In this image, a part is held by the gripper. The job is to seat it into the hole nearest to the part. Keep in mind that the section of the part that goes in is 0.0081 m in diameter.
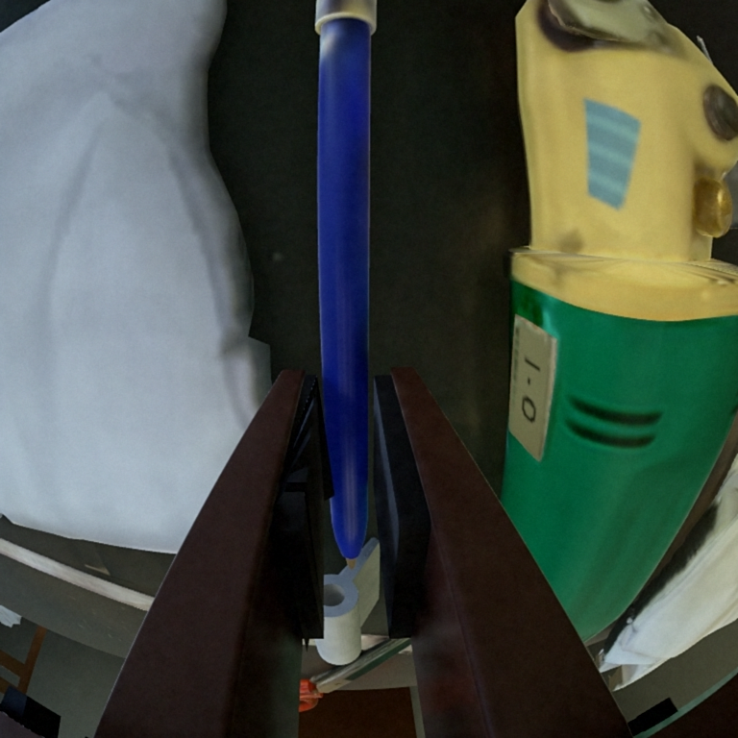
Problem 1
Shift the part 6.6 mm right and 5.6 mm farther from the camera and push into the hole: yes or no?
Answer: No. That move goes the wrong way. Move the part 6.6 mm left and 5.6 mm farther from the camera. Then slide it straight in.
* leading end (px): x=351, y=570
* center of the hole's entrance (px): x=331, y=595
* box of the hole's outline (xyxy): [316, 583, 345, 606]
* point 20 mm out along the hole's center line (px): x=325, y=557
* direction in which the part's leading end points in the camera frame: [0.00, 0.93, 0.38]
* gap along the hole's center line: 20.2 mm
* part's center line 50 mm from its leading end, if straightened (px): x=342, y=402
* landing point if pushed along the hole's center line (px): x=354, y=607
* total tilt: 1°
